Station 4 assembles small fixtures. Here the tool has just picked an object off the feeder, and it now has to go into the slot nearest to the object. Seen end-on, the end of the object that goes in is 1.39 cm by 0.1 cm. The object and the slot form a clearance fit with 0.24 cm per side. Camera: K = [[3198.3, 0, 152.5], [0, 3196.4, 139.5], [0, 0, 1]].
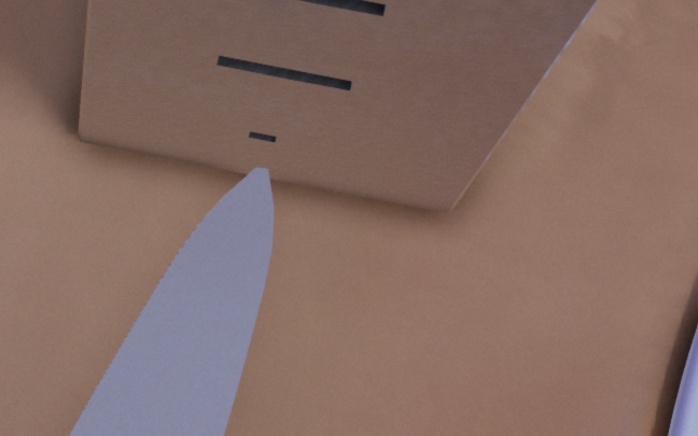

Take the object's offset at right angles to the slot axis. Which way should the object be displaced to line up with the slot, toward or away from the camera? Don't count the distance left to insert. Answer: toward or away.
away
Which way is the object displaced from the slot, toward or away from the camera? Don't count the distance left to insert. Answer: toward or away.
toward
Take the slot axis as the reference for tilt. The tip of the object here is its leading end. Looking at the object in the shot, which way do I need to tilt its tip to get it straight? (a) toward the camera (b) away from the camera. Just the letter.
a
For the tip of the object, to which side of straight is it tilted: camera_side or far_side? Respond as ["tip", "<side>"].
["tip", "far_side"]
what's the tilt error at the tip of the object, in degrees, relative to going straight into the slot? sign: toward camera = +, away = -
-3.2°
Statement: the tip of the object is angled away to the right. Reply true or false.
true
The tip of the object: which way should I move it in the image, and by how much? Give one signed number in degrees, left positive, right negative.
11.9°
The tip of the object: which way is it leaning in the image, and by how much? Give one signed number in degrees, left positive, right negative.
-11.9°
